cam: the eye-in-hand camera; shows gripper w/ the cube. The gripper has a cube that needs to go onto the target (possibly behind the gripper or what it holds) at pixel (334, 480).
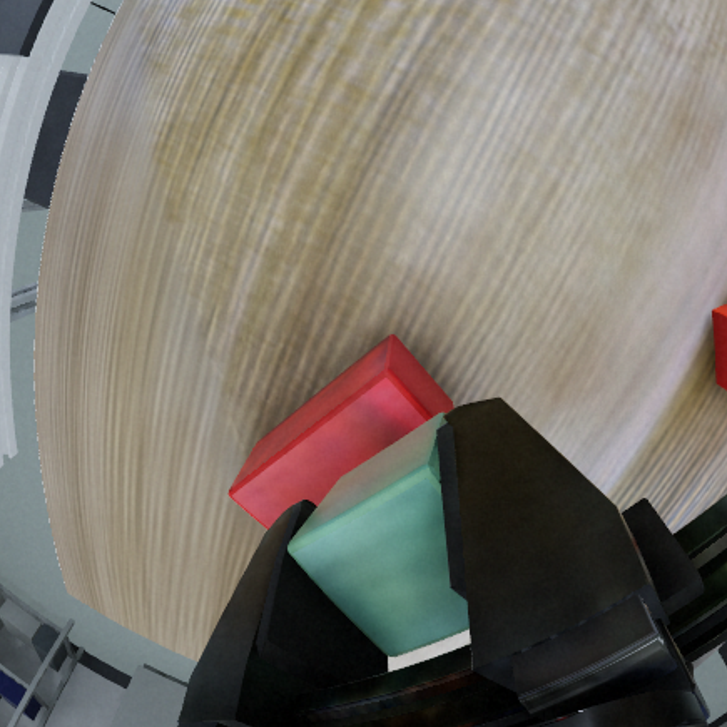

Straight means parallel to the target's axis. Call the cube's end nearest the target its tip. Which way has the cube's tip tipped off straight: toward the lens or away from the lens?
Away from the lens, by 11°.
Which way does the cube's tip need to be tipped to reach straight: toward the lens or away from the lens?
Toward the lens, by 11°.
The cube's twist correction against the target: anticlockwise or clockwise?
The twist correction is anticlockwise.
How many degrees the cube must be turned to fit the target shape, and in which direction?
2° counterclockwise
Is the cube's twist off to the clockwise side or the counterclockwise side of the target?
clockwise
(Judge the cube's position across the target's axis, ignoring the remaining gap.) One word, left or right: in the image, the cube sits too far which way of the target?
right
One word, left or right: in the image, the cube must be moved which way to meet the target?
left
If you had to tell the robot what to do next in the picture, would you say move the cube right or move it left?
I'd say move it left.
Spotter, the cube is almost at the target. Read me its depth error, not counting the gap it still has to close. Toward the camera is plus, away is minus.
+8.1 mm
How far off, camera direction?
8.1 mm too close to the camera.
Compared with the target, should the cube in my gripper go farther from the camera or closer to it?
It should go farther from the camera.
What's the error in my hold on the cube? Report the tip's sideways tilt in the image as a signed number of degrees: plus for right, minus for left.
10°
